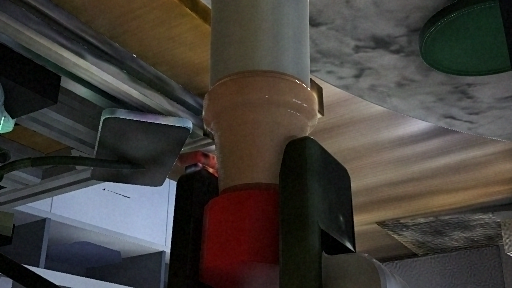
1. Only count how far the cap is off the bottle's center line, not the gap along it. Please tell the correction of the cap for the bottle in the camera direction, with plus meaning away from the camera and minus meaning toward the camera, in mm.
-3.9 mm
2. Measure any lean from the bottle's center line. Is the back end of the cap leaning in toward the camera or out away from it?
toward
